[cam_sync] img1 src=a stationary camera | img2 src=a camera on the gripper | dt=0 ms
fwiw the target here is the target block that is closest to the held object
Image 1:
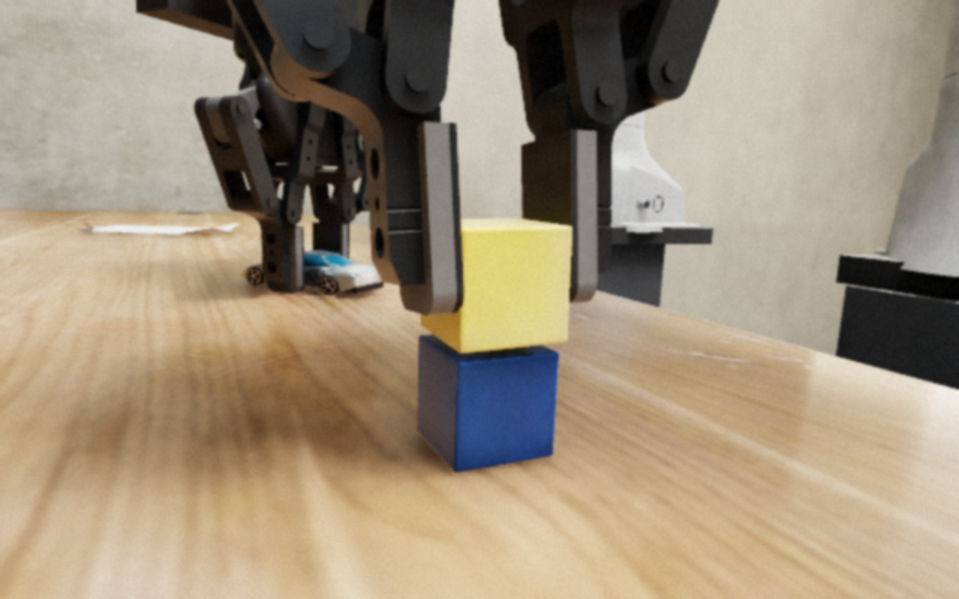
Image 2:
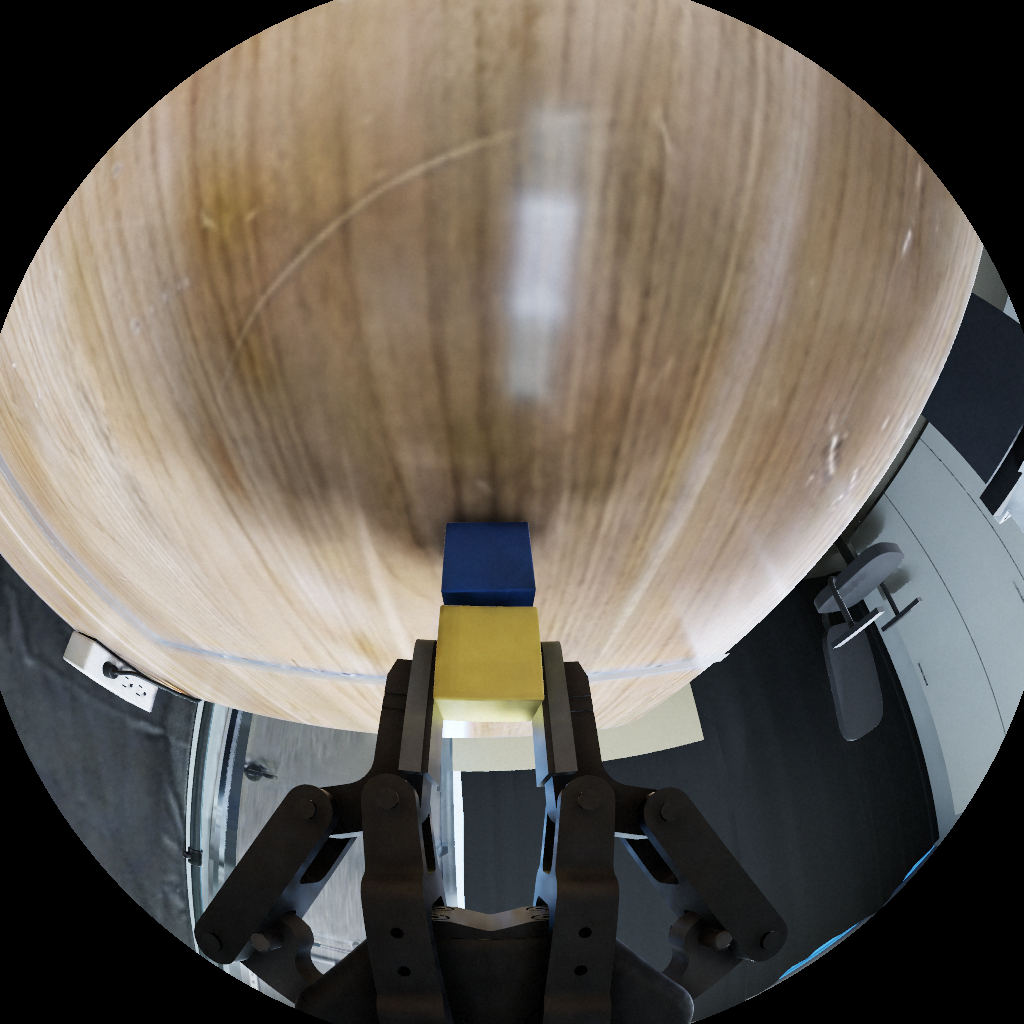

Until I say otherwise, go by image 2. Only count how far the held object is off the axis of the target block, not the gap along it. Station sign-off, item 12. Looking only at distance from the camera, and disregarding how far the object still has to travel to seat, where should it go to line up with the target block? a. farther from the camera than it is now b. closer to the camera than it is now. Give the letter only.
b
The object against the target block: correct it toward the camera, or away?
toward the camera
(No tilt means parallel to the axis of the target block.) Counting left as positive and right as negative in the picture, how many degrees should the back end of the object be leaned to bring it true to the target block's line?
-2°
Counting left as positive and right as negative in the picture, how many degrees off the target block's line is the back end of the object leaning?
2°
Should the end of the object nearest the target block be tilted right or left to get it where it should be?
left
